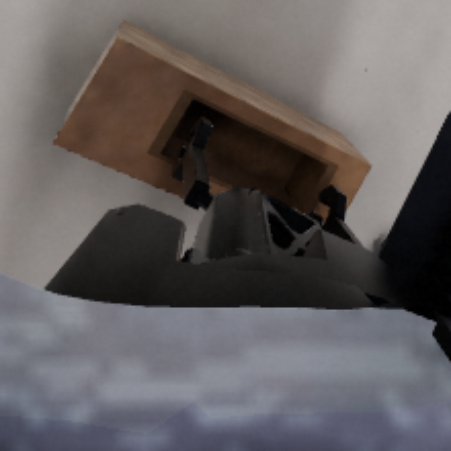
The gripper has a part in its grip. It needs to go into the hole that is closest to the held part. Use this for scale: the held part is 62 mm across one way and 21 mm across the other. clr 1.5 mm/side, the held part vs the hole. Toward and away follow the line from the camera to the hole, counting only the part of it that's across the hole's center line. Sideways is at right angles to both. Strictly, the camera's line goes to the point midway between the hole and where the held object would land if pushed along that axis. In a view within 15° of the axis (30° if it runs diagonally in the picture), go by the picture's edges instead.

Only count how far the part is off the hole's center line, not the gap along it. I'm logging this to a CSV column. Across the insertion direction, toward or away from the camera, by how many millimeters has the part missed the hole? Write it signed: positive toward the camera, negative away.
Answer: -3.6
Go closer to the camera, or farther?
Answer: Closer.
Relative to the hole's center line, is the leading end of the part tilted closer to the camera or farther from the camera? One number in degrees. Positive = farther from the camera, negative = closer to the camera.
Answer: 9
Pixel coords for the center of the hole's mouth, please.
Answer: x=248, y=159
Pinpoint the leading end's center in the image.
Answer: x=256, y=173
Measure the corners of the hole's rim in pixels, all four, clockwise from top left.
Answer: x=192, y=98, x=328, y=165, x=299, y=215, x=159, y=154
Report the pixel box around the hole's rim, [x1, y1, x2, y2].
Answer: [159, 98, 328, 215]
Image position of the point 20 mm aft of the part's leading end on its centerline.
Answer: x=265, y=192
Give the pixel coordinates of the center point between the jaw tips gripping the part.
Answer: x=237, y=208
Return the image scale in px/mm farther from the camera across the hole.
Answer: 2.3
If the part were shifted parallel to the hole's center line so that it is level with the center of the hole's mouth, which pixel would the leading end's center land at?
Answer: x=253, y=166
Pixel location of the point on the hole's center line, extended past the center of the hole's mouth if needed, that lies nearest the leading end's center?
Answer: x=251, y=166
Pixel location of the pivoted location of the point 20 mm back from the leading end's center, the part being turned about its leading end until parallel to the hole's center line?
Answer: x=268, y=200
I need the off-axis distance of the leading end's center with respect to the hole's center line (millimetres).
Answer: 3.6 mm
